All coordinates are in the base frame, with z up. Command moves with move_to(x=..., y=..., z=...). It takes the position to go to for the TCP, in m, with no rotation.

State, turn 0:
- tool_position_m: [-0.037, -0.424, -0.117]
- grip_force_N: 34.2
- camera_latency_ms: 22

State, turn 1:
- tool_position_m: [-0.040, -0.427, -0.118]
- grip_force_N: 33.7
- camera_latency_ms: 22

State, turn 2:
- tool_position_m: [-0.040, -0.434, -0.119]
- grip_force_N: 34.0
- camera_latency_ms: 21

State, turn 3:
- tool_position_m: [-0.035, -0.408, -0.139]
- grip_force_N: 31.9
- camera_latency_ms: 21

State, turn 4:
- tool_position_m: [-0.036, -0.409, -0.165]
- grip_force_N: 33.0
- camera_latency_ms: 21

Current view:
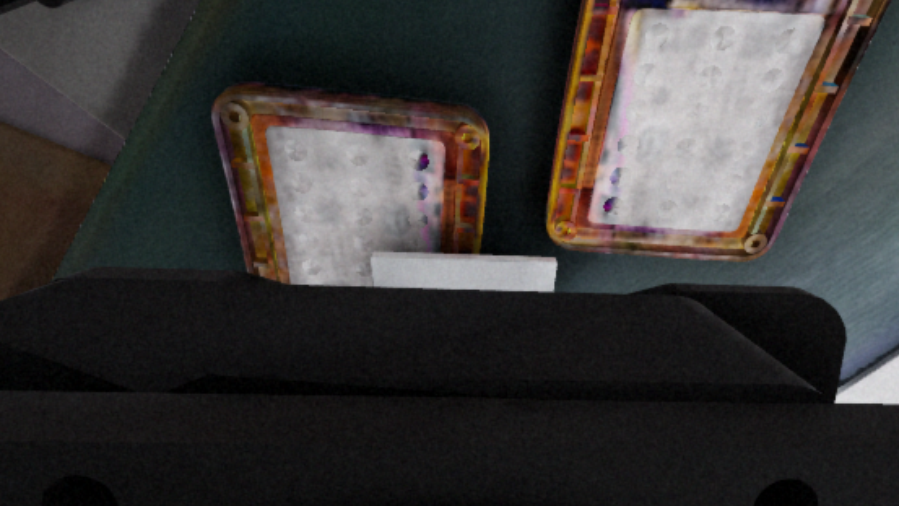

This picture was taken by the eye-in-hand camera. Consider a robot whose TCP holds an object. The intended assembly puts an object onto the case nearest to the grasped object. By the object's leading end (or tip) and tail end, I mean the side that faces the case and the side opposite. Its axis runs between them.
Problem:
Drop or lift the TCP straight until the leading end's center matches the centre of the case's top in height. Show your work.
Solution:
Now at [-0.036, -0.409, -0.165]
Move by [0.000, 0.000, -0.007]
x: -0.036 + 0.000 = -0.036
y: -0.409 + 0.000 = -0.409
z: -0.165 - 0.007 = -0.172
Answer: move_to(x=-0.036, y=-0.409, z=-0.172)

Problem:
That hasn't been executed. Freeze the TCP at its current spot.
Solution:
move_to(x=-0.036, y=-0.409, z=-0.165)

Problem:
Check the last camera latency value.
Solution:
21 ms
